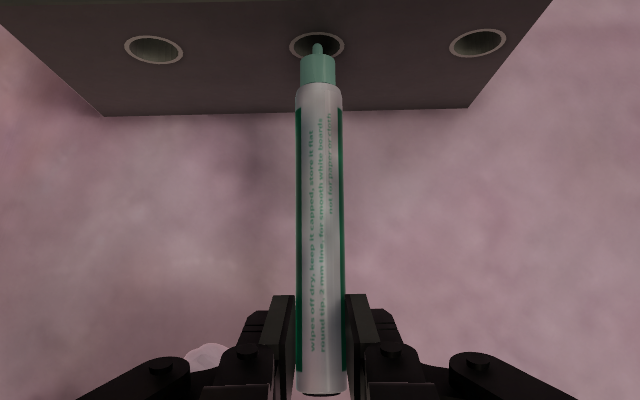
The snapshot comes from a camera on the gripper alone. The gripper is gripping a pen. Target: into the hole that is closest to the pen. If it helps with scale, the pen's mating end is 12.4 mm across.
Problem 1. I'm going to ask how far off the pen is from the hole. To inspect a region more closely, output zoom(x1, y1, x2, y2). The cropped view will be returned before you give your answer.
zoom(220, 0, 420, 200)
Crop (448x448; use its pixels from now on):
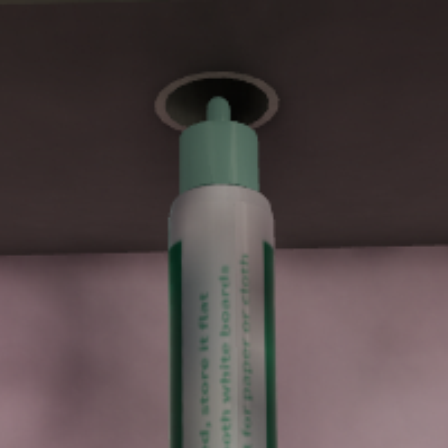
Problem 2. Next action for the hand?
Move the pen 3.1 mm farther from the camera. Then push it straight in.
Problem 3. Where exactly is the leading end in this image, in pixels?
[218, 98]
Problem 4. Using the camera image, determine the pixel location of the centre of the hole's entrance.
[216, 105]
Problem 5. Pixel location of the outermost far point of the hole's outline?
[217, 131]
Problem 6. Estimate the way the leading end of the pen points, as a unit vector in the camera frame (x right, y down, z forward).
[-0.01, -0.98, 0.22]
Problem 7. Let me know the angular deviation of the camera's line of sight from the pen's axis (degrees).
60°
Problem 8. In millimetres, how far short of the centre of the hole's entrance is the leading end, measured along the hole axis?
0.4 mm
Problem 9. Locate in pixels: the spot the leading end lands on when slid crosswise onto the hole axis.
[216, 108]
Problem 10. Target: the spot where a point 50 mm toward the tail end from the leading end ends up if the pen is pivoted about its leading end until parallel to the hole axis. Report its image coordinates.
[228, 398]
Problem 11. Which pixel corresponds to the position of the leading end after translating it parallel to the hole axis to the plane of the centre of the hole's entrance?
[218, 95]
